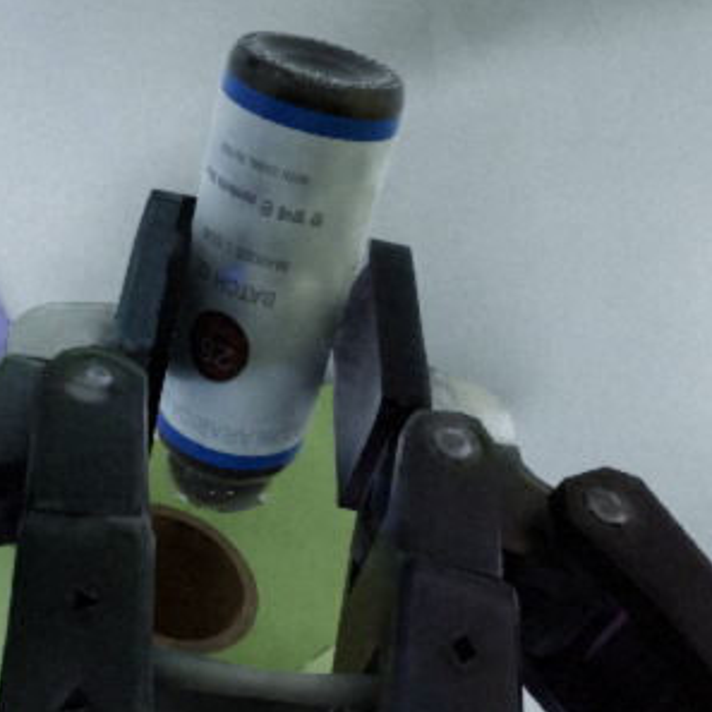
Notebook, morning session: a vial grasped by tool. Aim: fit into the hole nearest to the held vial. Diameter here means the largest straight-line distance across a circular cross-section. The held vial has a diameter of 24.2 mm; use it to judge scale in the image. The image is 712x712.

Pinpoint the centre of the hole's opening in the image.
(170, 573)
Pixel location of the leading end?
(217, 474)
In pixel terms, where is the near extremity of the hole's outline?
(140, 626)
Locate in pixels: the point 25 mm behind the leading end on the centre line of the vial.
(249, 349)
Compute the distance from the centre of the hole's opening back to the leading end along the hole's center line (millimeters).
23.9
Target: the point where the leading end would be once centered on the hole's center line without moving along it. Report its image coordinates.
(227, 476)
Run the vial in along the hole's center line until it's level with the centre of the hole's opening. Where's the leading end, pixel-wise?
(161, 571)
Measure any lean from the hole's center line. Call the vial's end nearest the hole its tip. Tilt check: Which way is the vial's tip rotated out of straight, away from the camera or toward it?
The tip is rotated 4° away from the camera.
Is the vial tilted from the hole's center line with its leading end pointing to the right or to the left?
Right
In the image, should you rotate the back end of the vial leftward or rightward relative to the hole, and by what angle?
Rightward, 12°
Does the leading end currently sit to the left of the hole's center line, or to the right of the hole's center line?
Left
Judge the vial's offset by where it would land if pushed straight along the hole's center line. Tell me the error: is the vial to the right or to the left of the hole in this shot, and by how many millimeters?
To the left, 1.5 millimeters
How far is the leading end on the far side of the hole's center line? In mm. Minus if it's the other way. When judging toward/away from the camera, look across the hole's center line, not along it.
-0.8
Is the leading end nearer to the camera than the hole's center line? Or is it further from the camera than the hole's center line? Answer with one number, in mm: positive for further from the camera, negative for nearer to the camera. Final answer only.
-0.8
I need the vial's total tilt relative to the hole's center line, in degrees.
13
